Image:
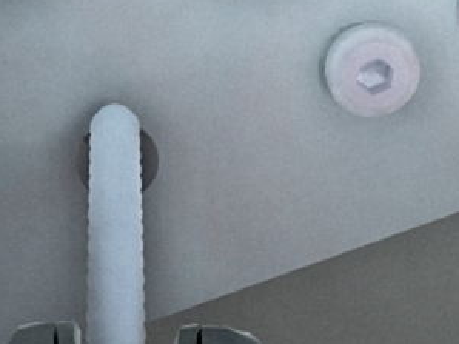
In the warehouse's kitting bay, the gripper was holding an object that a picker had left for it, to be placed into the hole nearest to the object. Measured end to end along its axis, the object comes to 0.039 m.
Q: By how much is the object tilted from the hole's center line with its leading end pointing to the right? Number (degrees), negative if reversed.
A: 1
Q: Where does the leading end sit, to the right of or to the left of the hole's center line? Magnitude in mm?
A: left, 0.1 mm
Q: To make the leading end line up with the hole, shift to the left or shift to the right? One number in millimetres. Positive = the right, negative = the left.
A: 0.1
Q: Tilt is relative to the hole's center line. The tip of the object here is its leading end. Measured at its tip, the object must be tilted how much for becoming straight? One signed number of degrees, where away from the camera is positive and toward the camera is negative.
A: +9°
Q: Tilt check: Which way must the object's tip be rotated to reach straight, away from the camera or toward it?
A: The tip must be rotated 9° away from the camera.
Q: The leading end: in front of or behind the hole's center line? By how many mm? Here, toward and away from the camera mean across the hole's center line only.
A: in front, 3.5 mm
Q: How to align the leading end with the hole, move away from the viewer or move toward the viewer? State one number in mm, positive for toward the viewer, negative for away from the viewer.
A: -3.5
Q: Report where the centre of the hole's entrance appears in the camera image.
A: [117, 161]
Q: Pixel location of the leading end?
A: [114, 122]
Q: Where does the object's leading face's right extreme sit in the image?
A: [139, 121]
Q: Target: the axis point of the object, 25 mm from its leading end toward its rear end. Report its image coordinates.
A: [115, 329]
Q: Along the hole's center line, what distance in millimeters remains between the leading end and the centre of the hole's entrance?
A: 1.5 mm
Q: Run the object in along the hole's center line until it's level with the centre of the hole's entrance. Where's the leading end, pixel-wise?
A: [114, 115]
